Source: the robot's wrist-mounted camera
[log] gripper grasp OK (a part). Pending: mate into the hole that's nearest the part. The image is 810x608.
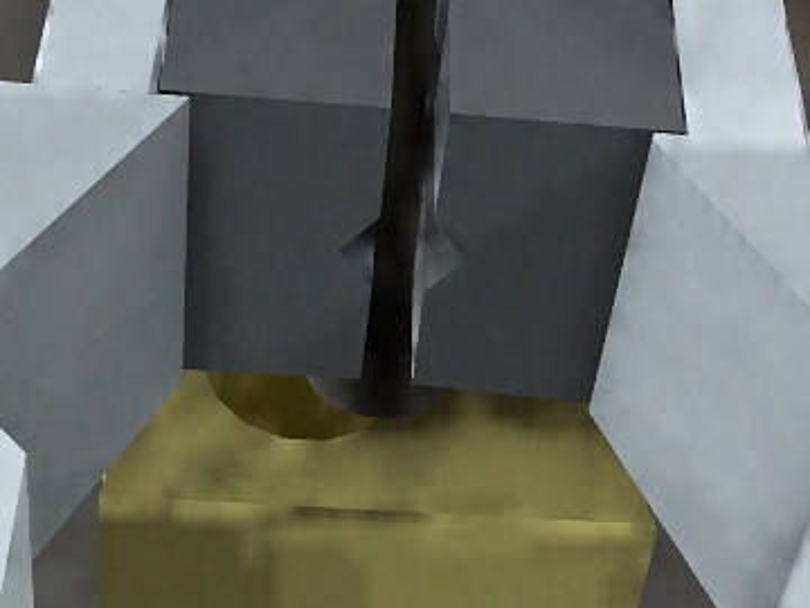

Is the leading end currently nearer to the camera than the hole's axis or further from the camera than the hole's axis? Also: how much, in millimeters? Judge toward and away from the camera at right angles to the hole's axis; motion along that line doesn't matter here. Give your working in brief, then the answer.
Leading end at [376, 367], hole at [306, 356]
Gap along the axis ≈ 3.6 mm
Pushed straight in, it lands at [370, 411]
Its miss has a component of 47.3 px nearer to the camera
Scale that way ≈ 14.55 px/mm
Offset = 47.3 / 14.55 = 3.3 mm
=> nearer, 3.3 mm

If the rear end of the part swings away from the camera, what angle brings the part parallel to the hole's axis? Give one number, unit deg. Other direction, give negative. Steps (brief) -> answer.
Leading end at [376, 367]
20 mm back along its center line: [410, 46]
If it were straight, that would be at [409, 84]
The difference has a component of 41.1 px further from the camera
At about 13.98 px/mm, that's 41.1 / 13.98 = 2.9 mm
Its rear end leans asin(2.9 / 20) = 8° that way, so its leading end points nearer to the camera
=> -8

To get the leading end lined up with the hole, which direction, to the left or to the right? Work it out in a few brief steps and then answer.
Leading end at [376, 367], hole at [306, 356]
Gap along the axis ≈ 3.6 mm
Pushed straight in, it lands at [370, 411]
Its miss has a component of 69.8 px to the right
Scale that way ≈ 18.43 px/mm
Offset = 69.8 / 18.43 = 3.8 mm
=> left
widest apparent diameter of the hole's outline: 207 px
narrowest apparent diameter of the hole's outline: 159 px
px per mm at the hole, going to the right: 18.2
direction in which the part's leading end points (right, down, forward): [-0.07, 0.88, 0.47]
